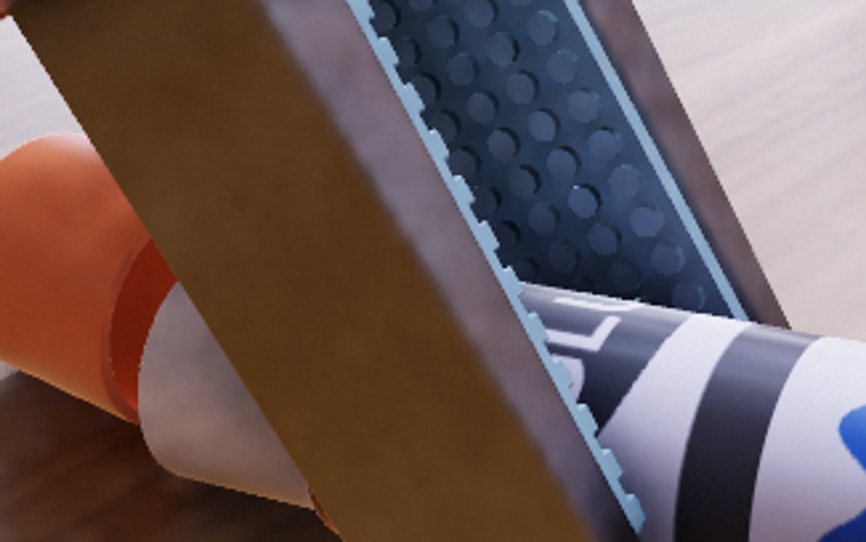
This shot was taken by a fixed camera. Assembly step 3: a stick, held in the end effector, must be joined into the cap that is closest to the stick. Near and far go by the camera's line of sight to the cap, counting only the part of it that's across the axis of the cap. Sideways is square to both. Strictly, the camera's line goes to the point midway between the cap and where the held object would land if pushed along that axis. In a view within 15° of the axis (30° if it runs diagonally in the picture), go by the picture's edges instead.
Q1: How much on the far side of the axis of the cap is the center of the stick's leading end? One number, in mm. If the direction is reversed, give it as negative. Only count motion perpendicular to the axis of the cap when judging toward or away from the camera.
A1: -1.3
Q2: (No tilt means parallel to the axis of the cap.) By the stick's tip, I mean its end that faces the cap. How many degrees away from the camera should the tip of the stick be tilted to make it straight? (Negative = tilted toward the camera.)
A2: 4°
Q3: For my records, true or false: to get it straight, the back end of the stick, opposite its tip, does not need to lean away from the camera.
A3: True
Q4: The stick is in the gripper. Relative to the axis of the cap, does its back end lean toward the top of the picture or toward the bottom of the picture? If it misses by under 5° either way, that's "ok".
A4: up
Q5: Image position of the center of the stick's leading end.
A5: (213, 361)
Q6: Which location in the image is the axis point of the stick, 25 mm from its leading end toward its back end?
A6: (426, 407)
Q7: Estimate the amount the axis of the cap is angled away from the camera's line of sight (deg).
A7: 49
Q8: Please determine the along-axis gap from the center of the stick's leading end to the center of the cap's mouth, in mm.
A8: 5.8
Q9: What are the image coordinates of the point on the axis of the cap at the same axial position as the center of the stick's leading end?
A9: (240, 324)
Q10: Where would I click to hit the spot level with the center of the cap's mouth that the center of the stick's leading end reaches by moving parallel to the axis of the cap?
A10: (173, 344)
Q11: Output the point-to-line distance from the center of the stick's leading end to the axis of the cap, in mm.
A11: 4.5
